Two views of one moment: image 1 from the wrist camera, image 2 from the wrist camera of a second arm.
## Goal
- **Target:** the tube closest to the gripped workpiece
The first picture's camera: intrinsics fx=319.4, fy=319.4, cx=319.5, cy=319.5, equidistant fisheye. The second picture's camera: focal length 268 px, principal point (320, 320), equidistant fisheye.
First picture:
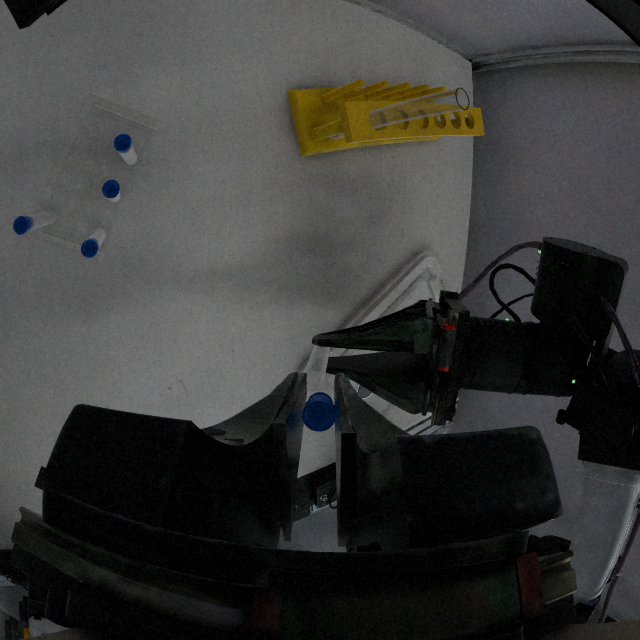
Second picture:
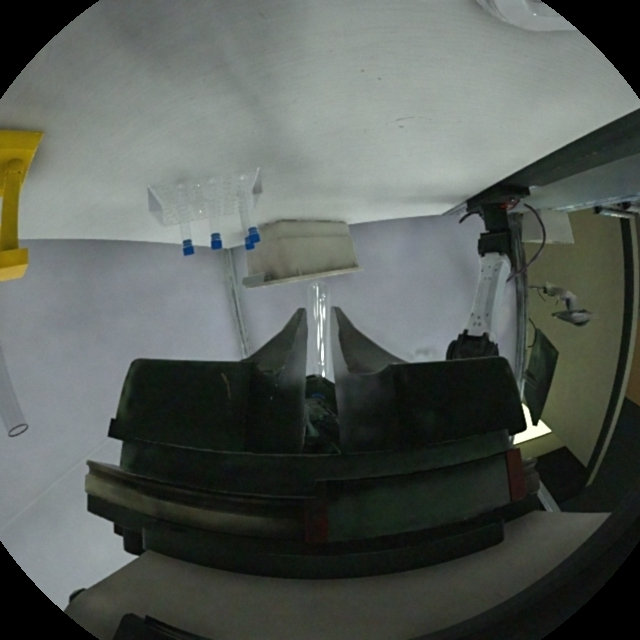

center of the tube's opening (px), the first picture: (312, 381)
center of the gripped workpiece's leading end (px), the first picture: (320, 402)
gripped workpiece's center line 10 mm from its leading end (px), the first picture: (319, 410)
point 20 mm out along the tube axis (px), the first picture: (308, 397)
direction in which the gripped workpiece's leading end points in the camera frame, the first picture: [0.04, -0.06, 1.00]
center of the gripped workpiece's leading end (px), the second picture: (318, 398)
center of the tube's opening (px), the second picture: (321, 370)
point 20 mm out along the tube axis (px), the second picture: (321, 384)
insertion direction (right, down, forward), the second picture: [-0.02, -0.69, -0.73]
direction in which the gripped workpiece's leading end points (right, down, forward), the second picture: [0.12, -0.71, -0.69]
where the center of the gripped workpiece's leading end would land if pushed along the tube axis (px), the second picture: (316, 378)
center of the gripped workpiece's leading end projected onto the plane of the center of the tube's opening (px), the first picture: (325, 376)
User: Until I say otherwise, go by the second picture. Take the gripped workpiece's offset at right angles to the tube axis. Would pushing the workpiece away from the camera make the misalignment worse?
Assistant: No
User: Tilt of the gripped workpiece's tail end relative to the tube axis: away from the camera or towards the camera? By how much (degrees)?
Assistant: Unclear from this view: somewhere between 13° towards and 15° away. A closer look or another angle would help.
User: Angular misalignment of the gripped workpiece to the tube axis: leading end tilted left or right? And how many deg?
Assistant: Unclear from this view: somewhere between 13° left and 15° right. I'd look again from closer, or from another side.
